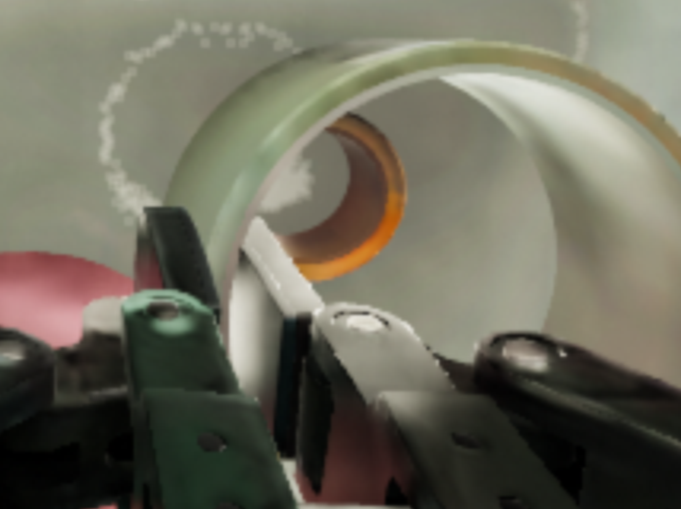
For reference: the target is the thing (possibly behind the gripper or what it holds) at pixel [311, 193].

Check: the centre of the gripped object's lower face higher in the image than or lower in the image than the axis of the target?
Lower
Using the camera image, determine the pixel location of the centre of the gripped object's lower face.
(367, 258)
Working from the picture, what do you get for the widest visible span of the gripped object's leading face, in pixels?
435 px
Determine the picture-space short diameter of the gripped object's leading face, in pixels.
422 px
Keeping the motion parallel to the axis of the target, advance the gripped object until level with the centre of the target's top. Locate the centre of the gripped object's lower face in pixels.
(296, 202)
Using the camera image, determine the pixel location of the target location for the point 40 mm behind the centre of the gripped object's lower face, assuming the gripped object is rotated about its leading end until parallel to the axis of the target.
(458, 329)
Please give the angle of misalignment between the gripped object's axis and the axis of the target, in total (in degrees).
3°
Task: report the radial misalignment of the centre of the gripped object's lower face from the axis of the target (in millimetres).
4 mm
